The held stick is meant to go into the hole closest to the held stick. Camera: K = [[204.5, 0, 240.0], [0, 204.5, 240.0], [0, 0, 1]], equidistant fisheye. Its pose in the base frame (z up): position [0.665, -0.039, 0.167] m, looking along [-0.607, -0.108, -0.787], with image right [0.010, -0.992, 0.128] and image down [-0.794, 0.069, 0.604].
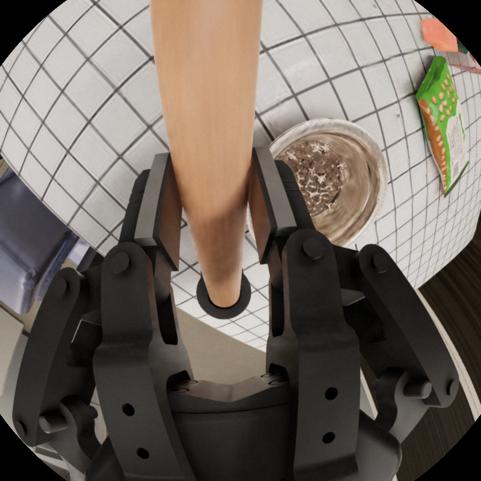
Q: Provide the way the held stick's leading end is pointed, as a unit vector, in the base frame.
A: [-0.95, -0.02, -0.31]
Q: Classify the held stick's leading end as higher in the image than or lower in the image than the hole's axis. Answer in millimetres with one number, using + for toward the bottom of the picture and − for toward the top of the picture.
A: 2.1
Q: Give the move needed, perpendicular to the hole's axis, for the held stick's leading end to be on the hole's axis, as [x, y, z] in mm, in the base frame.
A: [1.1, 0.4, -1.9]
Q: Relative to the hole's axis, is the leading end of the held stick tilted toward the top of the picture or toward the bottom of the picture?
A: down
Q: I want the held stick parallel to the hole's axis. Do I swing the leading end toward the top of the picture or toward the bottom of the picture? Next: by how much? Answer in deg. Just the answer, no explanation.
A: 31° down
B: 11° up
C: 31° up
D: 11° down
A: B
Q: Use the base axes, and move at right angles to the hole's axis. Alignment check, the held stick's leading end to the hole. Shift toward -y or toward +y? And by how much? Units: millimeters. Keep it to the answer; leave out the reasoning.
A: +y, 0.4 mm
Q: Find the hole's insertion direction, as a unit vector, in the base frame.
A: [-0.87, 0.00, -0.49]
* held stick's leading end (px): [224, 293]
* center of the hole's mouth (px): [223, 291]
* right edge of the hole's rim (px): [241, 291]
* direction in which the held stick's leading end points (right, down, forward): [-0.03, 0.56, 0.83]
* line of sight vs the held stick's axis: 20°
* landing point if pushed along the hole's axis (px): [224, 294]
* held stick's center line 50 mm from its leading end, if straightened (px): [224, 281]
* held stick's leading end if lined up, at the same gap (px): [223, 290]
